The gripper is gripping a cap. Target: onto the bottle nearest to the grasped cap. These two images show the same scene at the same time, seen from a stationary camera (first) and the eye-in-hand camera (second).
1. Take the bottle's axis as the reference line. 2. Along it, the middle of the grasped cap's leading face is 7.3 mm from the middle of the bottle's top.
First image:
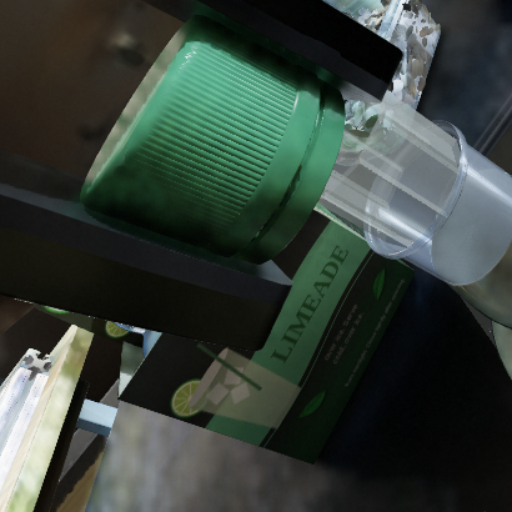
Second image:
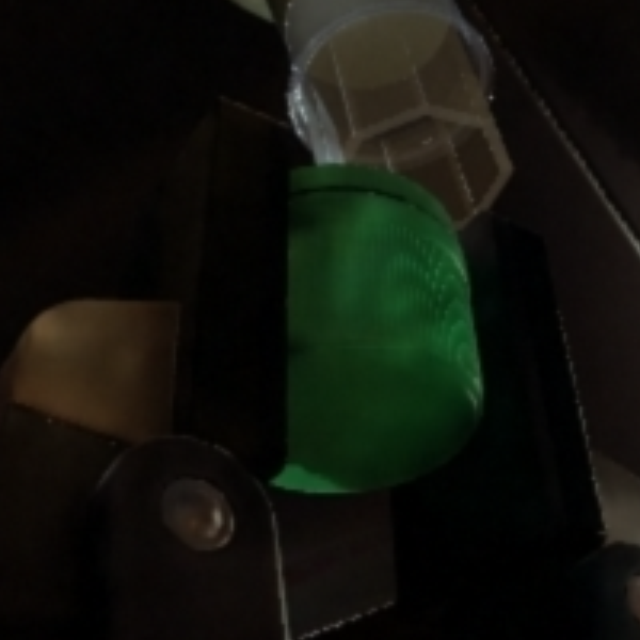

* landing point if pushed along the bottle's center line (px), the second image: (323, 204)
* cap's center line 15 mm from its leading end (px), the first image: (186, 122)
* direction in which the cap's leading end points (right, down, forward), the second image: [-0.06, -0.59, 0.81]
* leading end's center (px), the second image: (333, 254)
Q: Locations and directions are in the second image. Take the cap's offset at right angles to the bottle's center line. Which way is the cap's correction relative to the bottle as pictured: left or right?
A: Right
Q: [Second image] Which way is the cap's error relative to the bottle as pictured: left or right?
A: Left
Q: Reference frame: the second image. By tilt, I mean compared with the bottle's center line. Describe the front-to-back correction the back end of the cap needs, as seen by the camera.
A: Leaning away from the camera
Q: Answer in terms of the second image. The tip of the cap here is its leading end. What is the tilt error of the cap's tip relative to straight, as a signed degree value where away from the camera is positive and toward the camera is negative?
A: +2°
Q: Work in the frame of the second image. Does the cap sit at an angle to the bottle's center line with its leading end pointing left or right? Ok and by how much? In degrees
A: 6° right
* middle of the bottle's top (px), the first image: (343, 139)
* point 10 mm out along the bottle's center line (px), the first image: (291, 106)
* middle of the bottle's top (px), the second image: (419, 180)
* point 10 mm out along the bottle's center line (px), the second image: (440, 247)
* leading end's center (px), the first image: (290, 168)
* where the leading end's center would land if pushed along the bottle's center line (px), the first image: (333, 193)
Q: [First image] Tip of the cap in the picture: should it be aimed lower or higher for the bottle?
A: lower
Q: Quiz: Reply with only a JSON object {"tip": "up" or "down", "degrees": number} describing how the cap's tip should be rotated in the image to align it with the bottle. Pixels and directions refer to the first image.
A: {"tip": "down", "degrees": 6}
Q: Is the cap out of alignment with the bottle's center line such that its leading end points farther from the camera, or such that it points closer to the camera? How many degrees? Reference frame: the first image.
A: 4° farther
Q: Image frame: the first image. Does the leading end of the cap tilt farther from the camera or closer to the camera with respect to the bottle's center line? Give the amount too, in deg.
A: 4° farther
